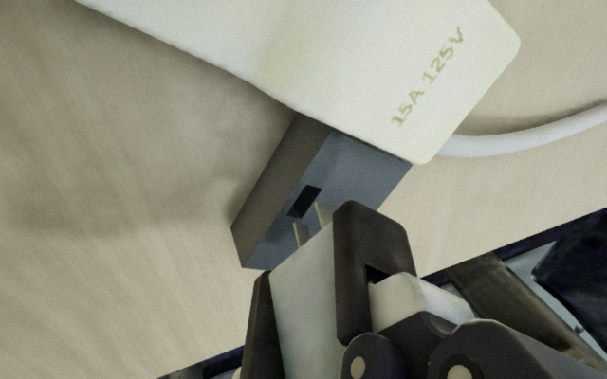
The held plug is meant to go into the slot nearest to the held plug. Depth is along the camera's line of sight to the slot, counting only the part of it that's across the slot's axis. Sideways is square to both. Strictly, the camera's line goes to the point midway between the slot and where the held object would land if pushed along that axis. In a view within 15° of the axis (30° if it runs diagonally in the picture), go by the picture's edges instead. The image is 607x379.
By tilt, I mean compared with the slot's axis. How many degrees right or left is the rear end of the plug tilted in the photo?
12° left.
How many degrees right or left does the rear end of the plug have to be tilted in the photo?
12° right.
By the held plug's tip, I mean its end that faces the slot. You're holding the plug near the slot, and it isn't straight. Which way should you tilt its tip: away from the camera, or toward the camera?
away
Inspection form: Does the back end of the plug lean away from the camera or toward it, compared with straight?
The back end leans 7° away from the camera.
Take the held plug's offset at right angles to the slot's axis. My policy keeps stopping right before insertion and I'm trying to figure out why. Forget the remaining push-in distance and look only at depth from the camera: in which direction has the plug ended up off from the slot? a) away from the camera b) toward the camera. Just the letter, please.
b
